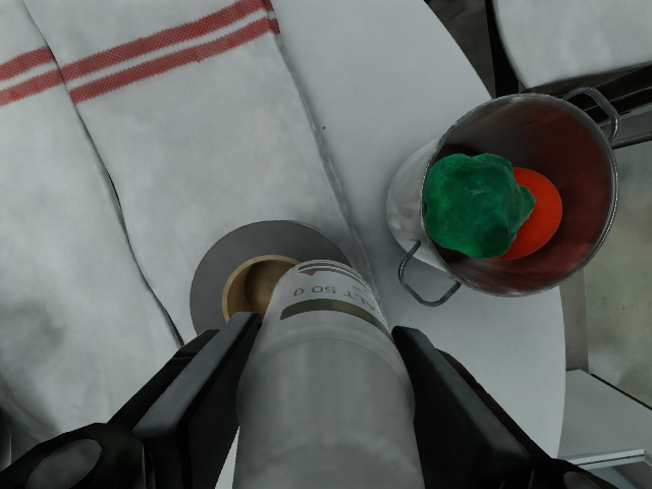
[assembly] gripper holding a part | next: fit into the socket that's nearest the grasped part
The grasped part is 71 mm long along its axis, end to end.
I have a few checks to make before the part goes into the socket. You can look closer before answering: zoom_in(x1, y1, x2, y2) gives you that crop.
zoom_in(150, 99, 540, 489)
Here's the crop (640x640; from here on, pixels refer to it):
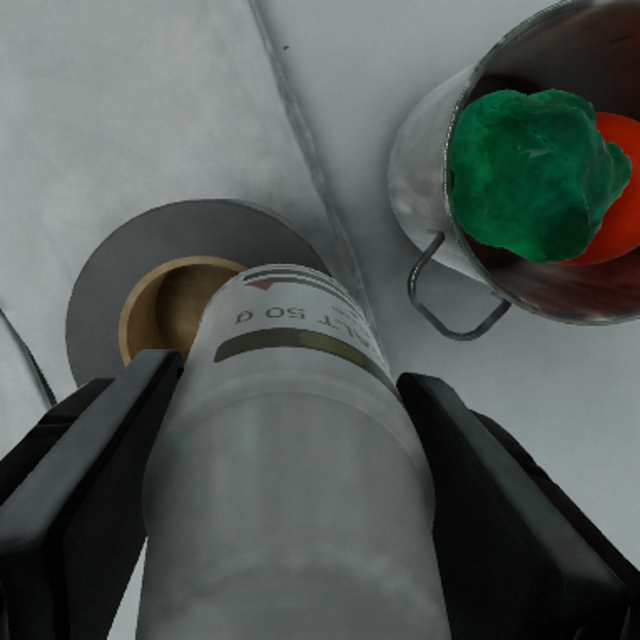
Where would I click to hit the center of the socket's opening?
(206, 340)
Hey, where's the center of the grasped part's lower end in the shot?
(285, 346)
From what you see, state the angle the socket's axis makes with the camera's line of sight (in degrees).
23.2°
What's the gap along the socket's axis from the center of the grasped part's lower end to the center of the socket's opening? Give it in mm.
21 mm
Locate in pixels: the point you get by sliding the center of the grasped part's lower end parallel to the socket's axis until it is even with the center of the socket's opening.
(284, 320)
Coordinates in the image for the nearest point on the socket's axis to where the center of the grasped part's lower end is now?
(191, 370)
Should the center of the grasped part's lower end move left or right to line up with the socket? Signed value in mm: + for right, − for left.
-22
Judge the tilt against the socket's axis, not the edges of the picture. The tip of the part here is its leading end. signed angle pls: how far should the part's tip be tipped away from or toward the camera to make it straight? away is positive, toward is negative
+2.9°
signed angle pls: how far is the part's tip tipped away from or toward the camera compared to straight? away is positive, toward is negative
-2.9°
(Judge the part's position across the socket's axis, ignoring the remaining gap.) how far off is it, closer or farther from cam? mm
closer, 13 mm
